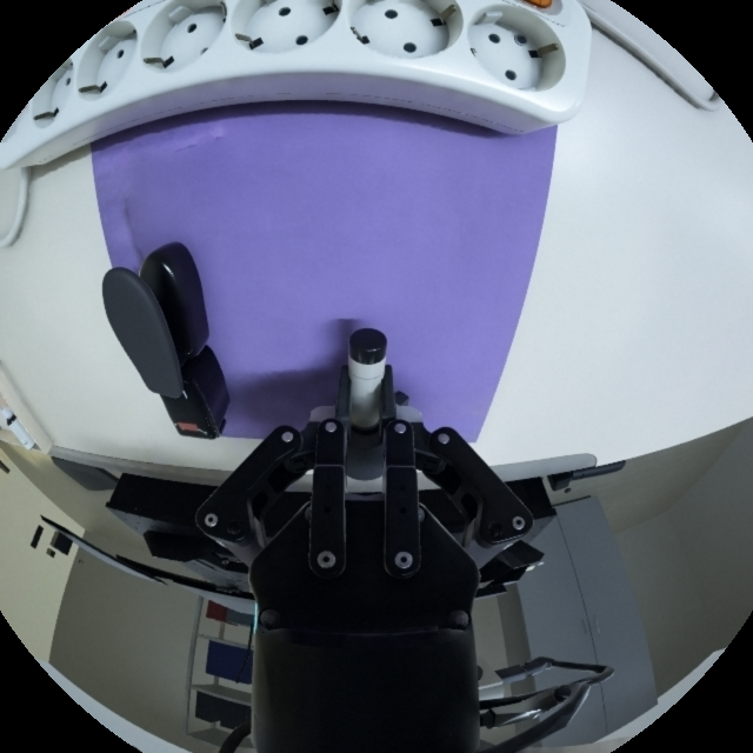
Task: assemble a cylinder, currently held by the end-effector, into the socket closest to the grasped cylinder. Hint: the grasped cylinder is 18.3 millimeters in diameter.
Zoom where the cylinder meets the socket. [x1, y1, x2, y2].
[290, 310, 440, 460]
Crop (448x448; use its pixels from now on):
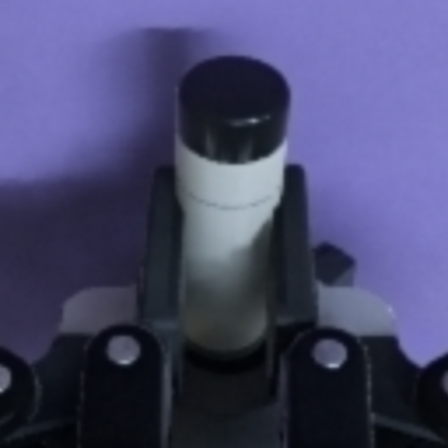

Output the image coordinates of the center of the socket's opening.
(226, 336)

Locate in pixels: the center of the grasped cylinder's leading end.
(222, 325)

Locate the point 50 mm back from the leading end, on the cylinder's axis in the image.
(231, 133)

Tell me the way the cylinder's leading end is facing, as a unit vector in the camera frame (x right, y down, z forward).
[-0.06, 0.72, 0.69]

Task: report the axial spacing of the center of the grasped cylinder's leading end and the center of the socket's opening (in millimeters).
0.9 mm

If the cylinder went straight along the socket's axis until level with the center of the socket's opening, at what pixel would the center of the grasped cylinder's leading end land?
(222, 328)

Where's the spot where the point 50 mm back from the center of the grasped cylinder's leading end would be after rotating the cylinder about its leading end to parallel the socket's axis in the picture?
(229, 118)

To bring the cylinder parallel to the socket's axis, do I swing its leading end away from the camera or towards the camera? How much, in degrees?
Towards, 4.8 deg

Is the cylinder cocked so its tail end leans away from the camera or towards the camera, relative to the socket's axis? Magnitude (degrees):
Towards, 4.8 deg

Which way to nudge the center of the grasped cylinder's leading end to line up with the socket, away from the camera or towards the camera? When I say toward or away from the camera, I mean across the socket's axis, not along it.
Towards

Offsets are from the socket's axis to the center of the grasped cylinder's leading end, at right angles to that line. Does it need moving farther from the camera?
No.

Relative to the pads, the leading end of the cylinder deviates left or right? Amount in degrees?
Left, 0.8 deg

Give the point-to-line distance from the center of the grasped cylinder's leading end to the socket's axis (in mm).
2.4 mm
